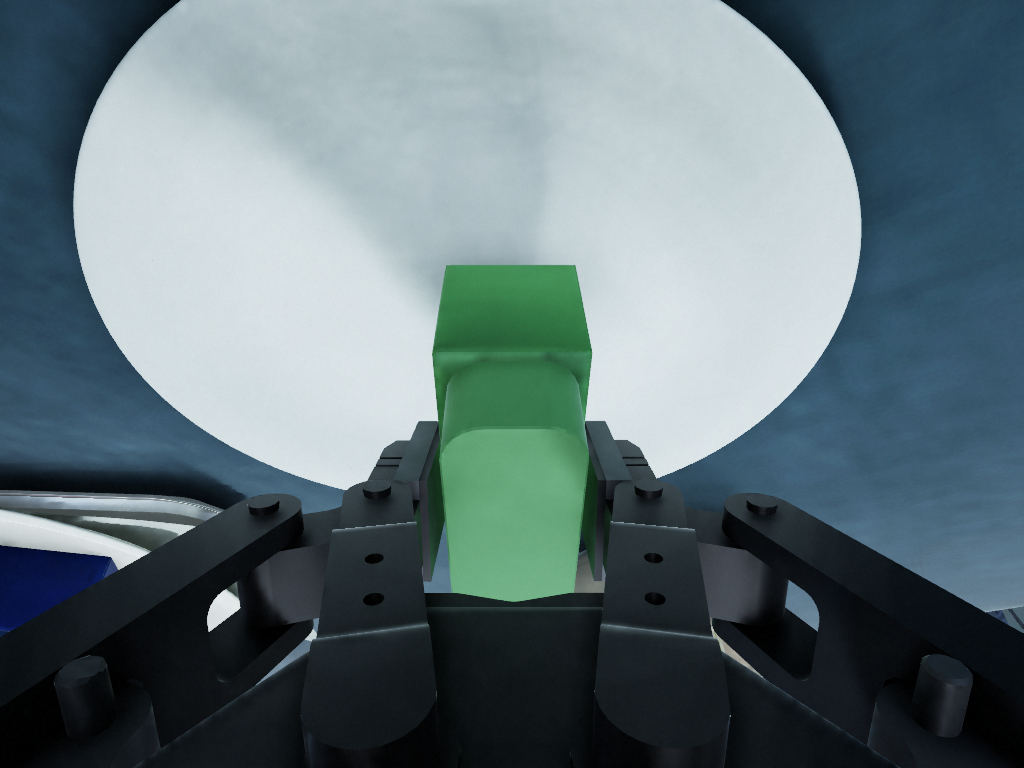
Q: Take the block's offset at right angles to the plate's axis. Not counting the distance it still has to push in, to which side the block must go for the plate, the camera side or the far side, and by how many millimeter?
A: To the far side, 3 mm.

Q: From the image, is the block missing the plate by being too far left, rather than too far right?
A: No

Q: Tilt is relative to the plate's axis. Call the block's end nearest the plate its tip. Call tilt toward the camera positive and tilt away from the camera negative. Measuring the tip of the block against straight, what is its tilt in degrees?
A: -13.7°

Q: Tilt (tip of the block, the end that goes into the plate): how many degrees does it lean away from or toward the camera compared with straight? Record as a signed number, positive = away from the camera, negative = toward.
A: 13.7°
